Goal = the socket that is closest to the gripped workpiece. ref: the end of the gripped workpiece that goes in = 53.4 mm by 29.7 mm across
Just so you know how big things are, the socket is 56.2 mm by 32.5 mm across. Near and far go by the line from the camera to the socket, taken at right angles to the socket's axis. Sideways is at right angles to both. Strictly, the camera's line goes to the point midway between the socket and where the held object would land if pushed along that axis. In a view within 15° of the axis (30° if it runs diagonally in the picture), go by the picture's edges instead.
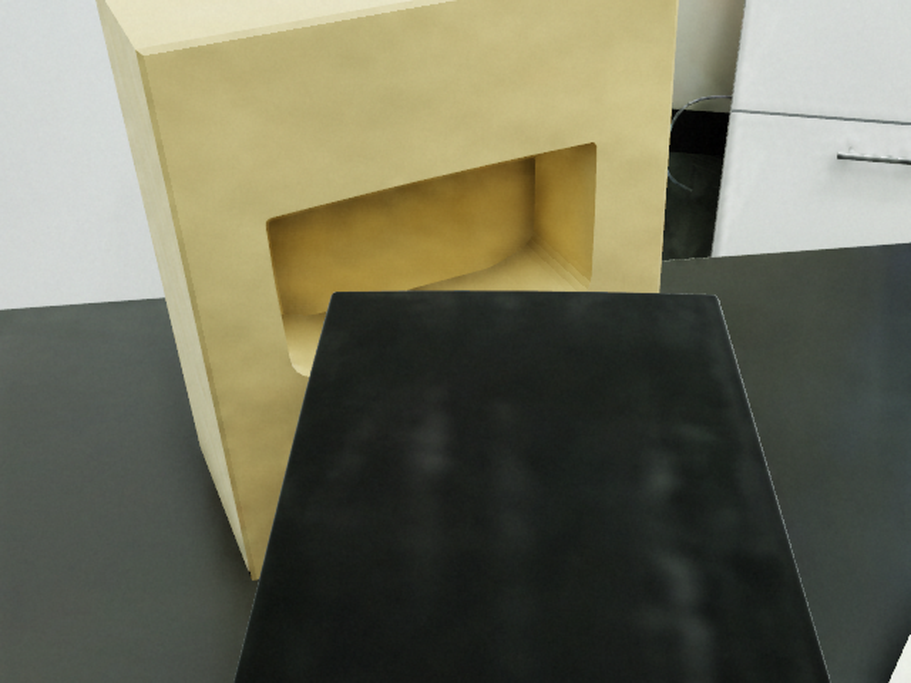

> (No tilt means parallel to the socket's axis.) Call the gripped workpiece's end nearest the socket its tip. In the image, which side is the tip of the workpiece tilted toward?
Right
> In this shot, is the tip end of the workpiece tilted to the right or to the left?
It's tilted to the right.
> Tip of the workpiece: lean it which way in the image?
Left
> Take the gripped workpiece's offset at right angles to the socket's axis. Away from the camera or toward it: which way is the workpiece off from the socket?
away
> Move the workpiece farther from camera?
No
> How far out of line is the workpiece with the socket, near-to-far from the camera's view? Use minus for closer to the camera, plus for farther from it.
+3 mm
